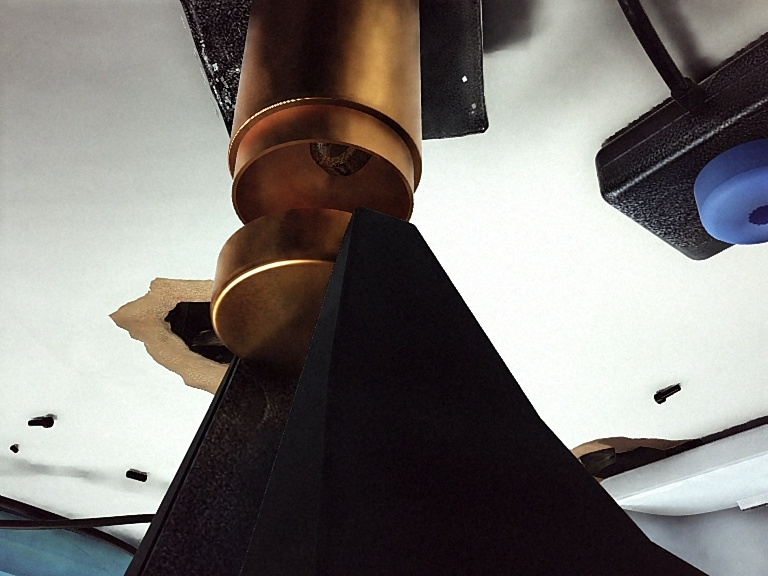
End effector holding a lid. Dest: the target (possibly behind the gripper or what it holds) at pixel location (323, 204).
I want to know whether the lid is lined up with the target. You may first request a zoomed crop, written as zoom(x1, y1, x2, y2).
zoom(160, 110, 540, 490)
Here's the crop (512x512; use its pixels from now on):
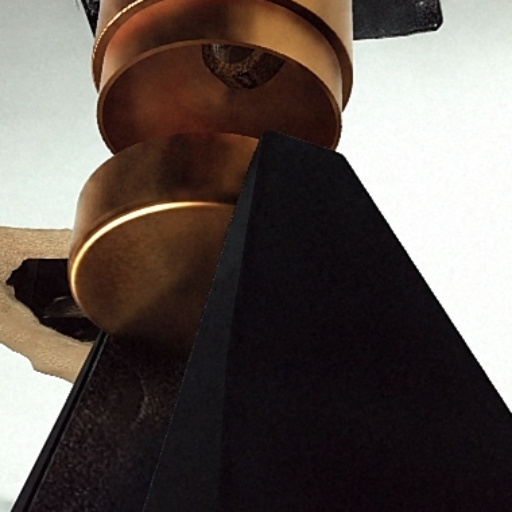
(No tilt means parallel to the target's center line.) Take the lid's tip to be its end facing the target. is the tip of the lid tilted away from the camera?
yes
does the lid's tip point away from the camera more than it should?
yes
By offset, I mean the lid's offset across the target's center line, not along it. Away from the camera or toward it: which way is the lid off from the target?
away
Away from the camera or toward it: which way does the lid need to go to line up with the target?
toward
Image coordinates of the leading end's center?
[212, 224]
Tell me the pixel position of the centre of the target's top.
[219, 126]
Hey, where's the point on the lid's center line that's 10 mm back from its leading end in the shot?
[208, 289]
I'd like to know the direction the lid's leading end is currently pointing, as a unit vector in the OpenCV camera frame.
[0.00, -0.78, 0.62]
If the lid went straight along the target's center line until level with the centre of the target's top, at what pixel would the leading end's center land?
[216, 159]
